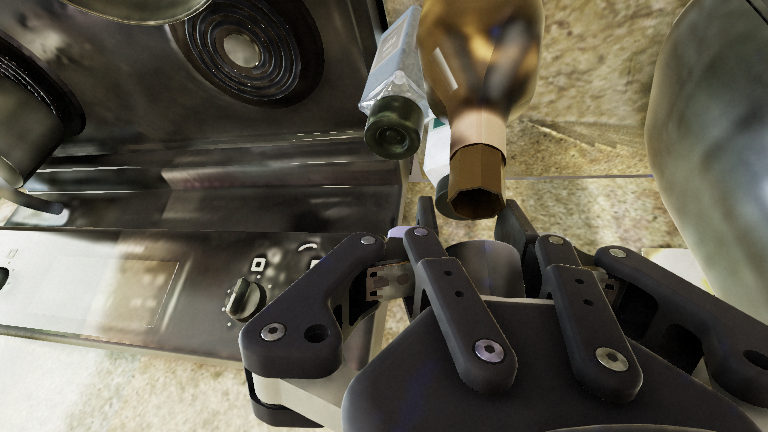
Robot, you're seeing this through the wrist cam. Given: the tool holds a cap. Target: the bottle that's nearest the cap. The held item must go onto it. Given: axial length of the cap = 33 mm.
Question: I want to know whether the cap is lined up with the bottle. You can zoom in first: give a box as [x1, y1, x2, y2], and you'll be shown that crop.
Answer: [400, 130, 600, 330]
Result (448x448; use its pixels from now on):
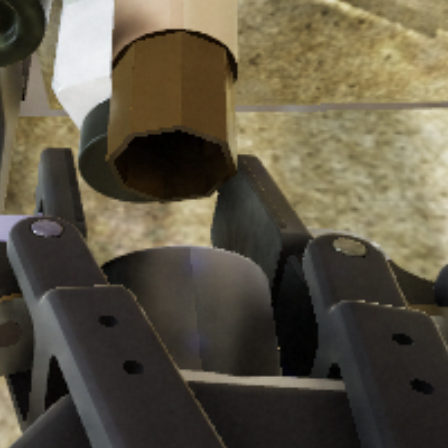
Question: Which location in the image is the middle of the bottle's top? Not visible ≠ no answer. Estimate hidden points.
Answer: (171, 167)
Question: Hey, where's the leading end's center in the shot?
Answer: (173, 282)
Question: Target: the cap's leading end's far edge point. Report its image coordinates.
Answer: (172, 316)
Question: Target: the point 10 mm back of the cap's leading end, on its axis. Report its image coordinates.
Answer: (178, 336)
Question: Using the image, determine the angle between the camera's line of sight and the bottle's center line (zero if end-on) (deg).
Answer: 52
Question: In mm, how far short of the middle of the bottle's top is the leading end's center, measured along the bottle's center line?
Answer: 29 mm
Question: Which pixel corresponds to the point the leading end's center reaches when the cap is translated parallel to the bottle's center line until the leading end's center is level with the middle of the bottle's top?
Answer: (175, 154)
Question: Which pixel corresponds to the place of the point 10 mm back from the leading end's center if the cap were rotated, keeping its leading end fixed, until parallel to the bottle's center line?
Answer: (173, 334)
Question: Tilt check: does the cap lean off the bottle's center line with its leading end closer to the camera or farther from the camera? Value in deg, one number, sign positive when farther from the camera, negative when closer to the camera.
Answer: -5
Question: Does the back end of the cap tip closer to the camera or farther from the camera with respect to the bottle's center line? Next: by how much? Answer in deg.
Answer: 5° farther
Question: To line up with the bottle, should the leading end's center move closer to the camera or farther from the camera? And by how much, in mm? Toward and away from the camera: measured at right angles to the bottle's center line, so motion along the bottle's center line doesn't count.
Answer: 4 mm farther
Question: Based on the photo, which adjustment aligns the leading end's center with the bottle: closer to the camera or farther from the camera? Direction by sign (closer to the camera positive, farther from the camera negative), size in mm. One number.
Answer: -4
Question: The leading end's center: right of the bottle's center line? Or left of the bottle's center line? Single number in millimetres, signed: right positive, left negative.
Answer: 1
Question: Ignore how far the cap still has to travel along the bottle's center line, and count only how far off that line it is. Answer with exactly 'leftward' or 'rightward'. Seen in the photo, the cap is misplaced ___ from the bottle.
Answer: rightward
